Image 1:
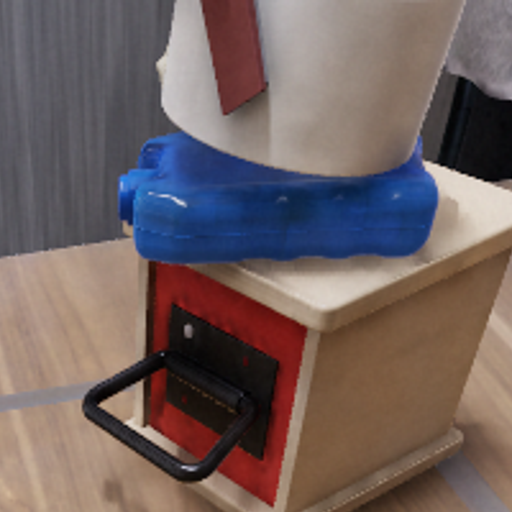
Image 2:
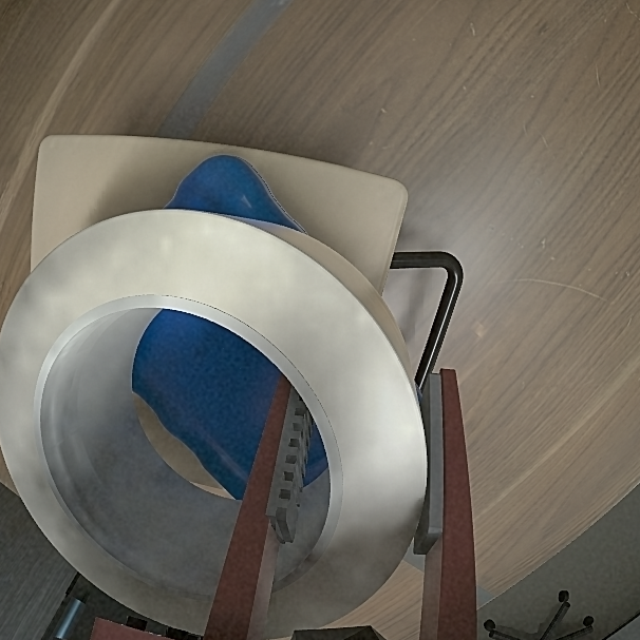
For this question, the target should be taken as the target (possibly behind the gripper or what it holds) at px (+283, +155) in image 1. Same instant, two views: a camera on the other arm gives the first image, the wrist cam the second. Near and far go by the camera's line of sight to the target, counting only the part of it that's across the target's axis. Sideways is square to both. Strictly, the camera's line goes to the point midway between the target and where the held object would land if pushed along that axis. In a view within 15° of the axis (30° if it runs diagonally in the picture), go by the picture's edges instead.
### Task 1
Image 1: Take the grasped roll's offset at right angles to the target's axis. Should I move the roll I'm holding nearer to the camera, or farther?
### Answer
I should move it nearer.
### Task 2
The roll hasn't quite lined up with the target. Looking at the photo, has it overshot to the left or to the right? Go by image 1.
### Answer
It has overshot to the left.
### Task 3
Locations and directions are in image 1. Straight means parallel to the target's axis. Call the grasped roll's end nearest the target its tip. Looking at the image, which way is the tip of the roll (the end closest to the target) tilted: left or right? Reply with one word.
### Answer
left
